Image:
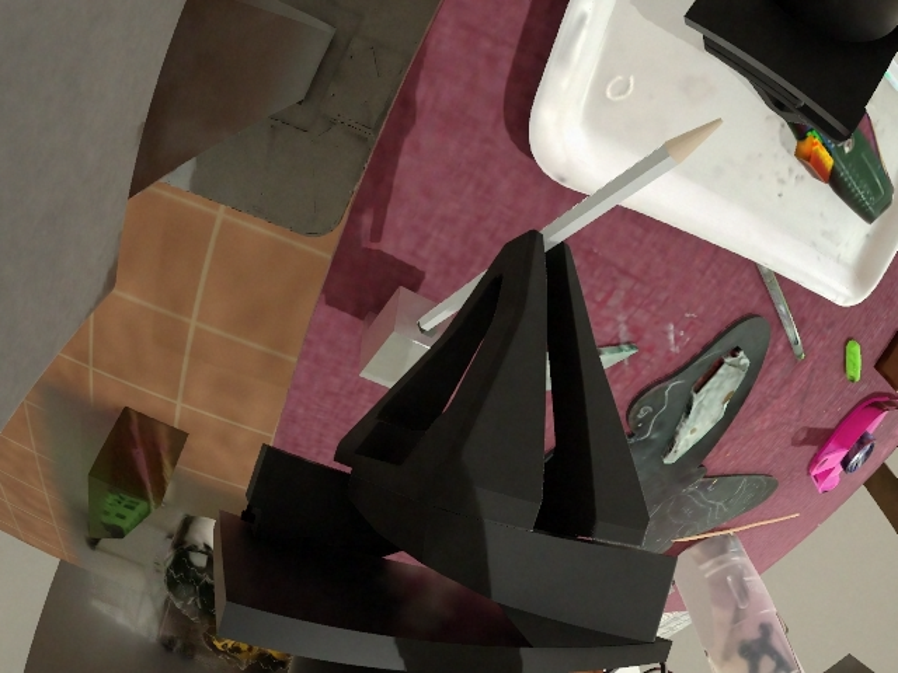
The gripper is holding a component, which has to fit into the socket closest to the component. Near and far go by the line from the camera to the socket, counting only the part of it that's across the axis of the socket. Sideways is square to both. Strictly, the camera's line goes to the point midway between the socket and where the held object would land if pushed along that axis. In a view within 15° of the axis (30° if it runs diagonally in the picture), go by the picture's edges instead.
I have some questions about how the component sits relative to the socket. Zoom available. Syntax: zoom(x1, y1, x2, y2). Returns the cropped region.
zoom(340, 240, 490, 390)
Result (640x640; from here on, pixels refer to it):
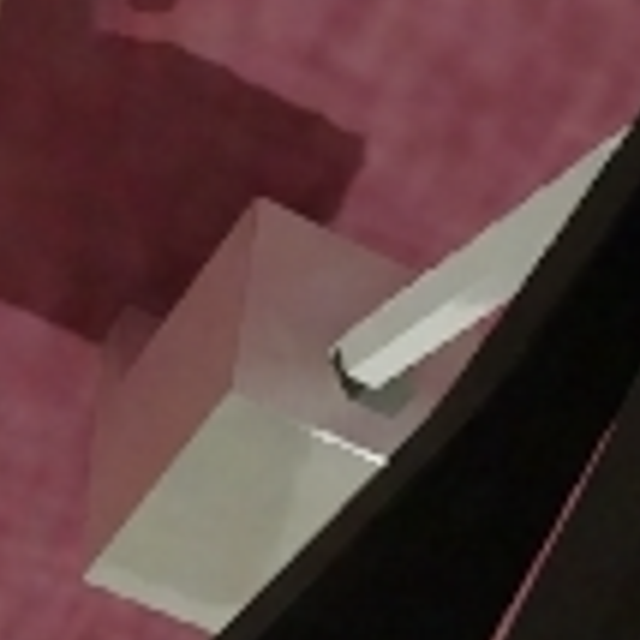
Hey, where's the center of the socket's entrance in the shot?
(373, 373)
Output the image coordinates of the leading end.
(367, 355)
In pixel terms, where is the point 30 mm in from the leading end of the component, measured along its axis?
(546, 229)
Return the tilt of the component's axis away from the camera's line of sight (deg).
35 deg
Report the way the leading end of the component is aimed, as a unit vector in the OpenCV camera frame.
[-0.51, 0.31, 0.80]
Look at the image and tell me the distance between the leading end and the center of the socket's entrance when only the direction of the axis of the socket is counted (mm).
7.7 mm
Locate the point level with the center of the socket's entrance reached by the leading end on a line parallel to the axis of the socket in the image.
(325, 404)
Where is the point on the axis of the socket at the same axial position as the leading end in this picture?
(415, 325)
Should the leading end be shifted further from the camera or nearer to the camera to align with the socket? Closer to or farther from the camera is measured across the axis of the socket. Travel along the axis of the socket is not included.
Further
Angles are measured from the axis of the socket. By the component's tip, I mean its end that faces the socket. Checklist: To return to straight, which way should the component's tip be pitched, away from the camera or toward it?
The tip should be pitched 17° toward the camera.
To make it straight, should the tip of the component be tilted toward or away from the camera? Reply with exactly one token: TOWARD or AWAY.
TOWARD
